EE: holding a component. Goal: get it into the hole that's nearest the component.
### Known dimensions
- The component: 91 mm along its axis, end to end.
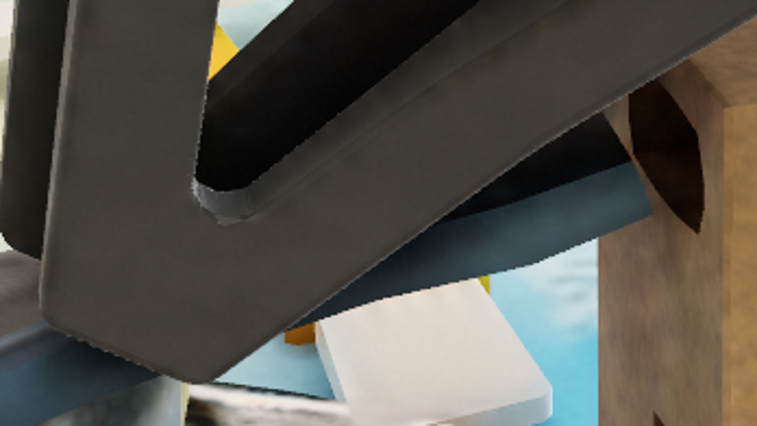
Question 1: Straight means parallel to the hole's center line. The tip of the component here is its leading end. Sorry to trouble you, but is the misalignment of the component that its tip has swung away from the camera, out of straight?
No
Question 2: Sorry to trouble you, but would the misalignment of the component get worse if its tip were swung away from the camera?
No
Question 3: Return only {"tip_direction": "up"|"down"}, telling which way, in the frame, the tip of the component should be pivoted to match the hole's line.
{"tip_direction": "down"}
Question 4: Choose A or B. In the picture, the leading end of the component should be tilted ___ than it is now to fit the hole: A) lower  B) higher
A
